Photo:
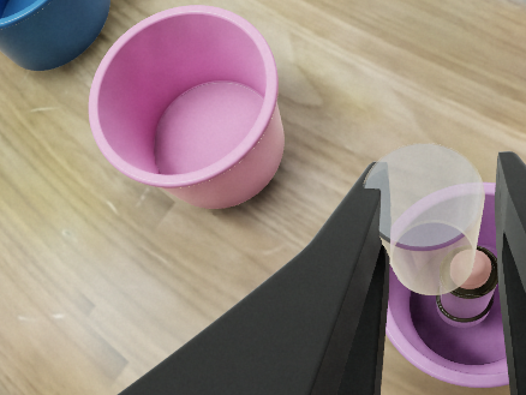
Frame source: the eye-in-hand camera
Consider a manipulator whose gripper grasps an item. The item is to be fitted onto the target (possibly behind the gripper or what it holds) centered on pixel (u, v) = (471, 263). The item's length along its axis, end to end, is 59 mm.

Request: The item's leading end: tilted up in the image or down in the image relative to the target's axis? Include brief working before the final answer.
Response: Leading end at [433, 258]
50 mm back along its center line: [428, 207]
If it were straight, that would be at [432, 197]
The difference has a component of 10.4 px down in the image
At about 5.34 px/mm, that's 10.4 / 5.34 = 1.9 mm
Its rear end leans asin(1.9 / 50) = 2° that way, so its leading end points up in the image
So: up

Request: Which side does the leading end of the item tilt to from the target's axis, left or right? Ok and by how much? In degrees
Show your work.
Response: Leading end at [433, 258]
50 mm back along its center line: [428, 207]
If it were straight, that would be at [432, 197]
The difference has a component of 3.4 px left
At about 5.77 px/mm, that's 3.4 / 5.77 = 0.6 mm
Its rear end leans asin(0.6 / 50) = 1° that way, so its leading end points right
So: 1° right

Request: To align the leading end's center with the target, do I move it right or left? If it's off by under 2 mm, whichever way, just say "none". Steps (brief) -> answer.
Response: Leading end at [433, 258], target at [471, 263]
Gap along the axis ≈ 1.2 mm
Pushed straight on, it lands at [433, 259]
Its miss has a component of 38.5 px left
Scale that way ≈ 4.04 px/mm
Offset = 38.5 / 4.04 = 9.5 mm
So: right

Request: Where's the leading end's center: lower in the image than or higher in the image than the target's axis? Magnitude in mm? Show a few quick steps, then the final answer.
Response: Leading end at [433, 258], target at [471, 263]
Gap along the axis ≈ 1.2 mm
Pushed straight on, it lands at [433, 259]
Its miss has a component of 4.0 px up in the image
Scale that way ≈ 3.78 px/mm
Offset = 4.0 / 3.78 = 1.1 mm
So: 1.1 mm higher

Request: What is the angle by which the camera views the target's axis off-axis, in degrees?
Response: 13

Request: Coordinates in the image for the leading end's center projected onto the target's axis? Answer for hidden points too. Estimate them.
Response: [471, 262]
